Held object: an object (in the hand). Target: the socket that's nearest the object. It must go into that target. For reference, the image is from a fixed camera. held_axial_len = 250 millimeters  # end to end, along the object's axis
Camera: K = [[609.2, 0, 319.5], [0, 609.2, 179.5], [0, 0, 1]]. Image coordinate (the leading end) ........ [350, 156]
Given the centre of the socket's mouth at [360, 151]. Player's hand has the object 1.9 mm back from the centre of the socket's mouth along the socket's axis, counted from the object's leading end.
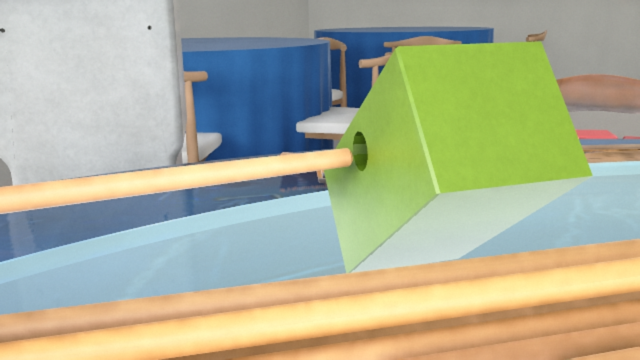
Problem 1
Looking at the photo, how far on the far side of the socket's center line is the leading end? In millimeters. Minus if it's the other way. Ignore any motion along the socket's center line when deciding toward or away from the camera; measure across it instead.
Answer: 3

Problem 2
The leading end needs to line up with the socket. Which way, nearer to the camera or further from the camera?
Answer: nearer
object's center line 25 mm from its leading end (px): [264, 167]
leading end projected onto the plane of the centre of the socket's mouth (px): [356, 156]

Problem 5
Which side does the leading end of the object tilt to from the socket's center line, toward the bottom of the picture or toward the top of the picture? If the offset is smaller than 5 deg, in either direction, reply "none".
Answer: none

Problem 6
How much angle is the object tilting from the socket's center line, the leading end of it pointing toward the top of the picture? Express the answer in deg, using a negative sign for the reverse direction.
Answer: 1.8
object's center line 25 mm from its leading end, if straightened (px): [263, 164]
